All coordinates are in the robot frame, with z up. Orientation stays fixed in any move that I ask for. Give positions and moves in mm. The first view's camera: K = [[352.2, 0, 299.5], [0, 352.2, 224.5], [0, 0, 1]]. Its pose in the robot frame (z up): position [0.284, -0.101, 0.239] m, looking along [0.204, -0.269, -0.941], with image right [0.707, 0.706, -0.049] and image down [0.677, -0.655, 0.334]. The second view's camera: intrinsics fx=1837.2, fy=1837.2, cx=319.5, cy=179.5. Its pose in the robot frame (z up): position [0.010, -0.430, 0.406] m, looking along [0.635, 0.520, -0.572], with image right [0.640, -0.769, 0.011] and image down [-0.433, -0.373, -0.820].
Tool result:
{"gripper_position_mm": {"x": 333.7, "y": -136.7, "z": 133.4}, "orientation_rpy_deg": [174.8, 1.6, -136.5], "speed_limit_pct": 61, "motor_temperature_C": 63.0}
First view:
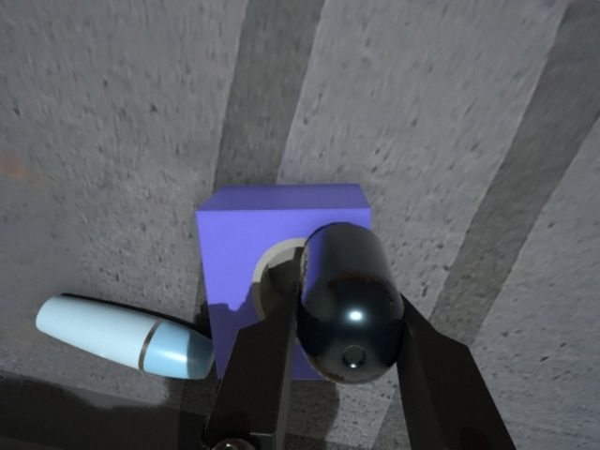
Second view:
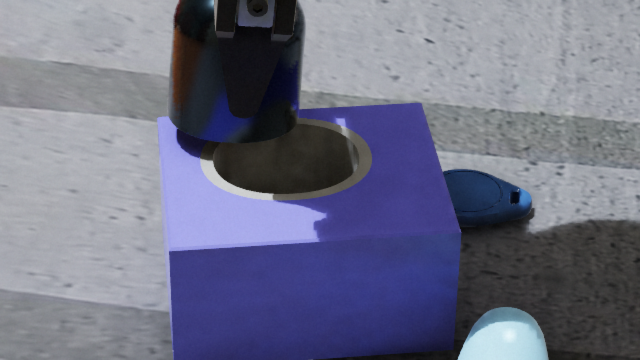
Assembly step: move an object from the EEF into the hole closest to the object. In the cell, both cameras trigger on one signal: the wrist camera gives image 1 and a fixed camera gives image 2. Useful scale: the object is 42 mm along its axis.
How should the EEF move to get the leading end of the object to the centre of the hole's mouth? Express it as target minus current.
{"x": -0.5, "y": -20.3, "z": -6.1}
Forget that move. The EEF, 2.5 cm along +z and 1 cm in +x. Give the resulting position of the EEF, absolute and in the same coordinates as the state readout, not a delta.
{"x": 343.7, "y": -136.7, "z": 158.4}
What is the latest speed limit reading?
61%
